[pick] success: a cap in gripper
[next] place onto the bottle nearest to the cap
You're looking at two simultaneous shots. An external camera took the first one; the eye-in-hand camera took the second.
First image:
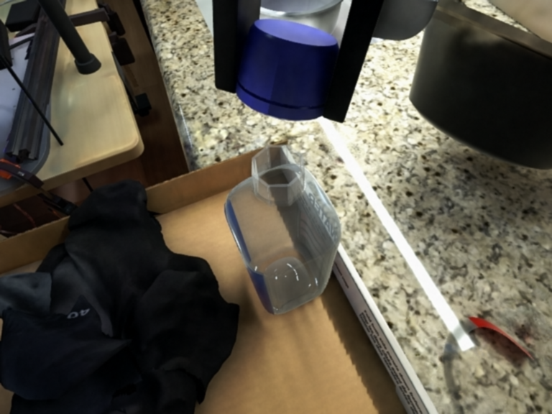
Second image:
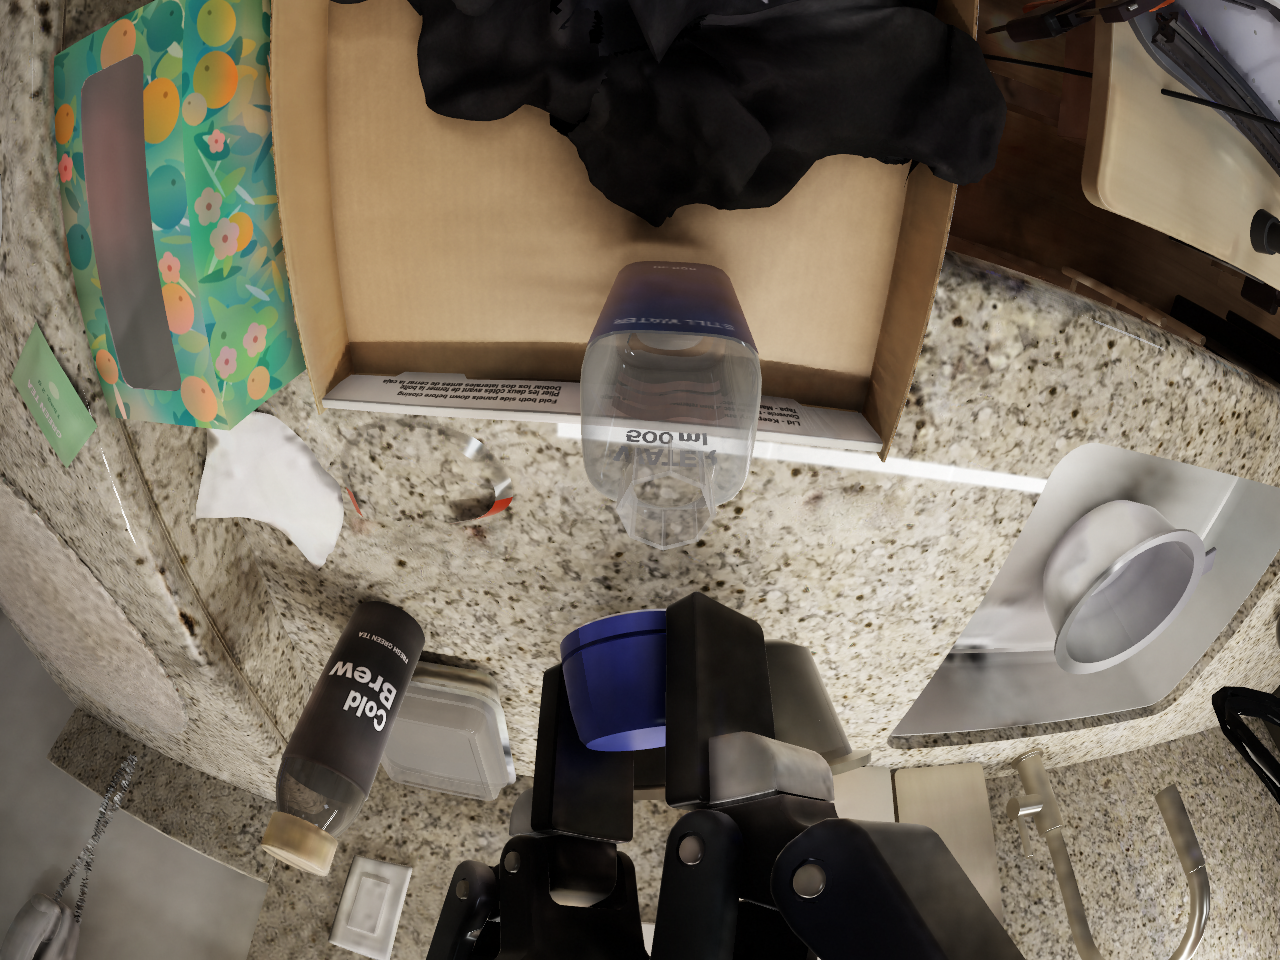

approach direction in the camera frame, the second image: [0.05, -0.56, 0.83]
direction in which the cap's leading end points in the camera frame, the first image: [-0.19, 0.74, 0.65]

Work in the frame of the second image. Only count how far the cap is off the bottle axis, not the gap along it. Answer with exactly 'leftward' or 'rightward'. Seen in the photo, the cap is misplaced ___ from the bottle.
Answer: leftward

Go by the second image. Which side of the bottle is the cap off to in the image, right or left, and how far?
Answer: Left, 5.6 mm
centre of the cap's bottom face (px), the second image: (635, 637)
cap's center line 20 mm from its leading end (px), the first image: (295, 37)

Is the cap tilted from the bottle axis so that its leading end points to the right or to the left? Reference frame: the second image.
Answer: left

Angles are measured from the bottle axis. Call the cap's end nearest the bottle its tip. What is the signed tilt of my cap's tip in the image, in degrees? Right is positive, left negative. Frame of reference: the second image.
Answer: -11°
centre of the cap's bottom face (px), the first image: (282, 100)
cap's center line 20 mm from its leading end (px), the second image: (649, 731)
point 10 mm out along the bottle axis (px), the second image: (666, 537)
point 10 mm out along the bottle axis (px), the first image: (277, 150)
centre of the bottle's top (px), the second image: (666, 512)

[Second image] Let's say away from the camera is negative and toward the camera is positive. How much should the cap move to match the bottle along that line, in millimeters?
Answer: +0.8 mm
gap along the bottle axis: 41.5 mm
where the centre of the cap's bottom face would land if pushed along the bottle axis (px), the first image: (284, 173)
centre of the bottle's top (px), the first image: (278, 164)
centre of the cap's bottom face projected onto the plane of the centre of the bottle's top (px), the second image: (644, 514)

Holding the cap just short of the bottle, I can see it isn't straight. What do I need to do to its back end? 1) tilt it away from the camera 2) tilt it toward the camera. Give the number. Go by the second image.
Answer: 2

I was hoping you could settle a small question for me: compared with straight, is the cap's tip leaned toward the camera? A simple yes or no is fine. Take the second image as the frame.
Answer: Yes

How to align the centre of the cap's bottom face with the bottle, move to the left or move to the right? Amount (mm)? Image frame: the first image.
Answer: left, 2.9 mm

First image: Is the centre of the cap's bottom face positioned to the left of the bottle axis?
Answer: no

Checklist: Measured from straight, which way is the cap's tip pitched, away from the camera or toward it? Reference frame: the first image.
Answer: The tip is pitched 18° toward the camera.
